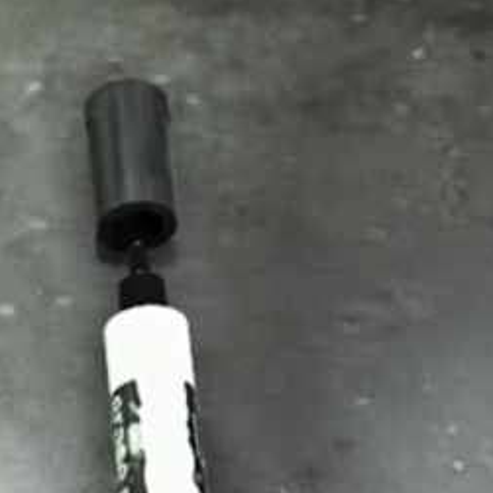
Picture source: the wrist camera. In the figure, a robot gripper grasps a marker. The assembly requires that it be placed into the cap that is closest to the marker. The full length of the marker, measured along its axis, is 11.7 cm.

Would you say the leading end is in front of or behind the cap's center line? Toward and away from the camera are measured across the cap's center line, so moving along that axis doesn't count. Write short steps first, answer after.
Leading end at (136, 241), cap at (137, 227)
Gap along the axis ≈ 2.2 mm
Pushed straight in, it lands at (135, 233)
Its miss has a component of 5.0 px away from the viewer
Scale that way ≈ 3.13 px/mm
Offset = 5.0 / 3.13 = 1.6 mm
So: behind

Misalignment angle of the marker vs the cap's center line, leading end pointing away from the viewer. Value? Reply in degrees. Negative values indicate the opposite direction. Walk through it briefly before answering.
Leading end at (136, 241)
50 mm back along its center line: (159, 465)
If it were straight, that would be at (158, 466)
The difference has a component of 0.6 px toward the viewer
At about 2.34 px/mm, that's 0.6 / 2.34 = 0.3 mm
Its rear end leans asin(0.3 / 50) = 0° that way
So: 0
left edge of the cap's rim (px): (110, 231)
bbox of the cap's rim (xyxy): [110, 210, 163, 244]
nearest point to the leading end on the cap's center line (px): (138, 236)
